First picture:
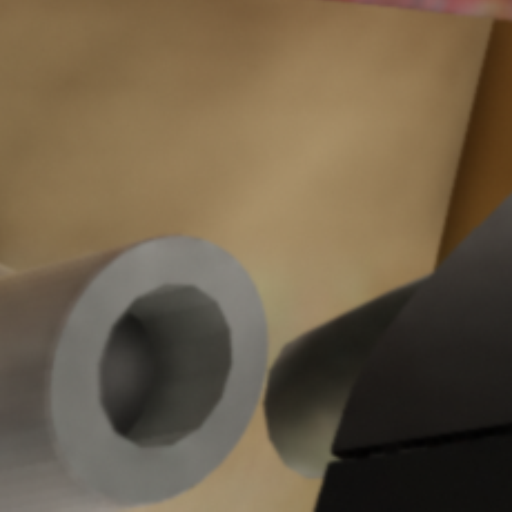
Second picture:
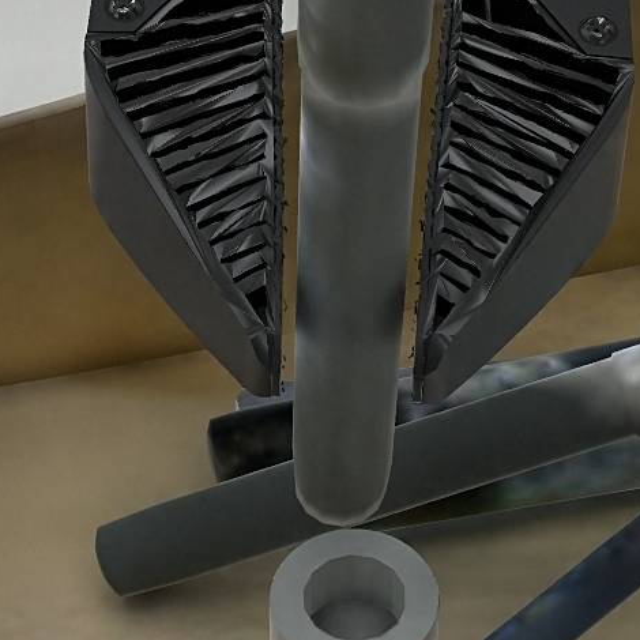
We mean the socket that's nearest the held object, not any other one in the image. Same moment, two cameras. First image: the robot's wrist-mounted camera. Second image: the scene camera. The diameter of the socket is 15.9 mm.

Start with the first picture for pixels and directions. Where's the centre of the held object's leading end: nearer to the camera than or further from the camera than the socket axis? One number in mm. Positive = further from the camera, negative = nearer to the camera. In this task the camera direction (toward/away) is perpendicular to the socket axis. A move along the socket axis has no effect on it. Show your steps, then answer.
The first picture: leading end at (305, 408), socket at (168, 363)
The second picture: leading end at (340, 489), socket at (354, 597)
Let g be the gap along the axis, d the offset away from the first picture's camera, and s the offset downward in the first picture
s ≈ 6.8 mm
In the first picture it looks 11.8 mm out along the axis: 0.63 g + 0.78 d - 0.02 s = 11.8
In the second picture it looks 16.0 mm out along the axis: 0.55 g - 0.37 d + 0.75 s = 16.0
Solving: g = 19.5 mm, d = -0.5 mm
Final answer: -0.5

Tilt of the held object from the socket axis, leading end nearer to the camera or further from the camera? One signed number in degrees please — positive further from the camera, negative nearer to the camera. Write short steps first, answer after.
Leading end at (305, 408)
10 mm back along its center line: (387, 375)
If it were straight, that would be at (384, 393)
The difference has a component of 4.8 px further from the camera
At about 7.92 px/mm, that's 4.8 / 7.92 = 0.6 mm
Its tail end leans asin(0.6 / 10) = 3° that way, so its leading end points nearer to the camera
Final answer: -3

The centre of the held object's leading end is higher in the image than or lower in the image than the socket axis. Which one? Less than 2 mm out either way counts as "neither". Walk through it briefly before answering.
Leading end at (305, 408), socket at (168, 363)
Gap along the axis ≈ 19.6 mm
Pushed straight in, it lands at (162, 435)
Its miss has a component of 71.7 px toward the bottom of the picture
Scale that way ≈ 10.53 px/mm
Offset = 71.7 / 10.53 = 6.8 mm
Final answer: Lower

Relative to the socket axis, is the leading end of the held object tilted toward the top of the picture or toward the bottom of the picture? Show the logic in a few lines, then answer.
Leading end at (305, 408)
10 mm back along its center line: (387, 375)
If it were straight, that would be at (384, 393)
The difference has a component of 17.1 px toward the top of the picture
At about 11.28 px/mm, that's 17.1 / 11.28 = 1.5 mm
Its tail end leans asin(1.5 / 10) = 9° that way, so its leading end points toward the bottom of the picture
Final answer: Down
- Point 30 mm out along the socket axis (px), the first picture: (388, 315)
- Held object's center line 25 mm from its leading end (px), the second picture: (344, 413)
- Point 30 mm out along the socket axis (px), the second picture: (358, 484)
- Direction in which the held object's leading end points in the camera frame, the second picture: [-0.07, 0.41, 0.91]
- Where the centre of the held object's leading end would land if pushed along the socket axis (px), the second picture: (338, 563)
